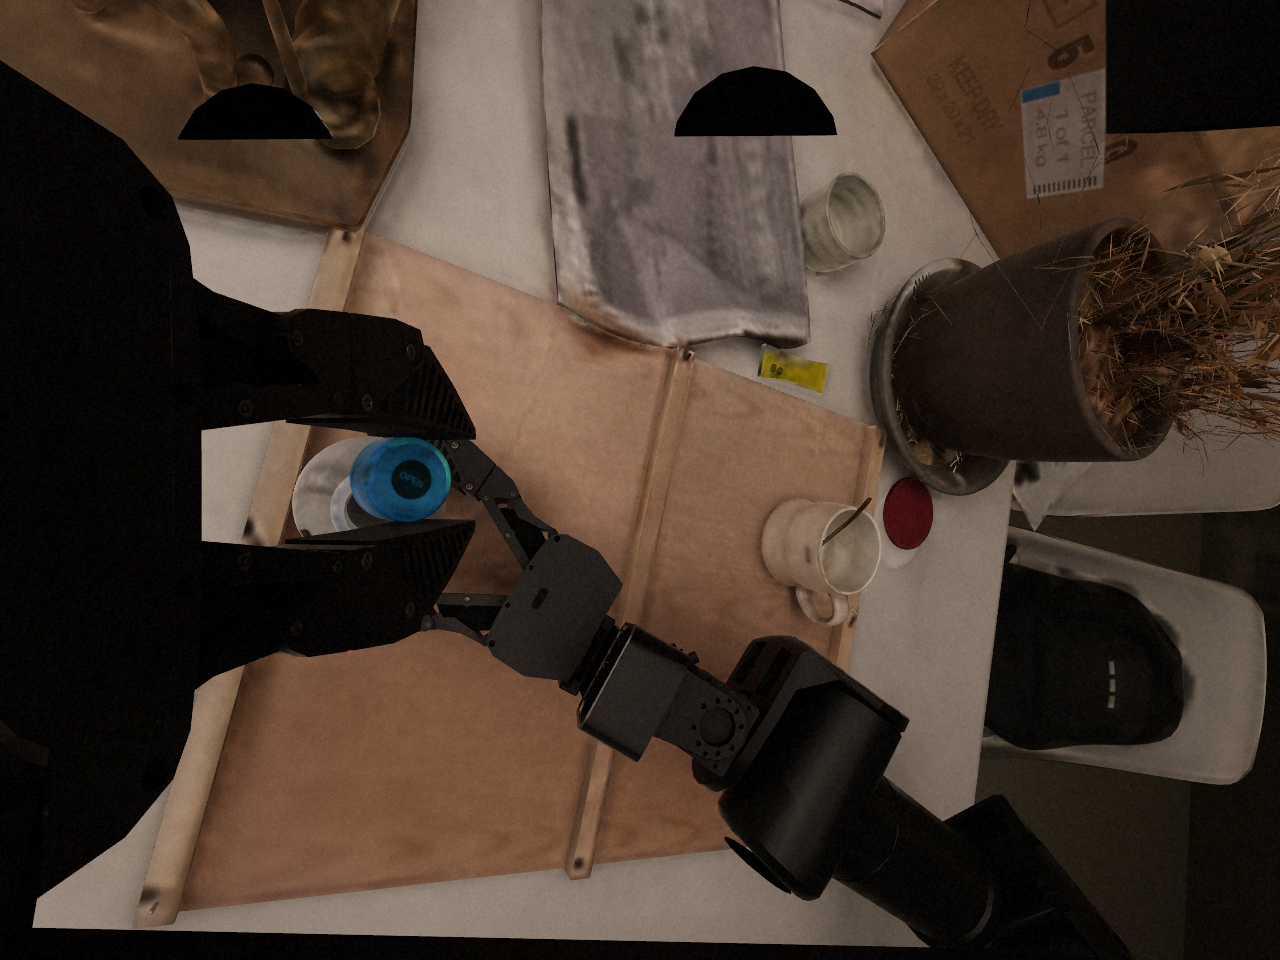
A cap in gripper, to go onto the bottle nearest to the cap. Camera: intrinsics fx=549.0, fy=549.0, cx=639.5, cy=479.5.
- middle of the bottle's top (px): (377, 511)
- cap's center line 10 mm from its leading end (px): (404, 479)
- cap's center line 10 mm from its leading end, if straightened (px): (395, 479)
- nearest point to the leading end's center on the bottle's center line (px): (379, 513)
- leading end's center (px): (394, 478)
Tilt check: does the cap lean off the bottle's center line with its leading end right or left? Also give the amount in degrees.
16 deg left
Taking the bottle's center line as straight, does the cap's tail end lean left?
no
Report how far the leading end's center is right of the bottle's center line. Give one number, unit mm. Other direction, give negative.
5.2
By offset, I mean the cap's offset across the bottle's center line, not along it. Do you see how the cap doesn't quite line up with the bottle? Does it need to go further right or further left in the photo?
It needs to go further left.
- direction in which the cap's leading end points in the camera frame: [-0.69, -0.02, 0.72]
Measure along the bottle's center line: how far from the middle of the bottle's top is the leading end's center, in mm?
Hard to tell from nearly end-on: roughly 0 to 24 mm. A look from the side would settle it.
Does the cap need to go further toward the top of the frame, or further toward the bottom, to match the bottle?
Further toward the bottom
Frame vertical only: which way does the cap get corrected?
Toward the bottom
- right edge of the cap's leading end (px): (434, 478)
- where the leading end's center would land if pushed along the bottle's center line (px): (391, 478)
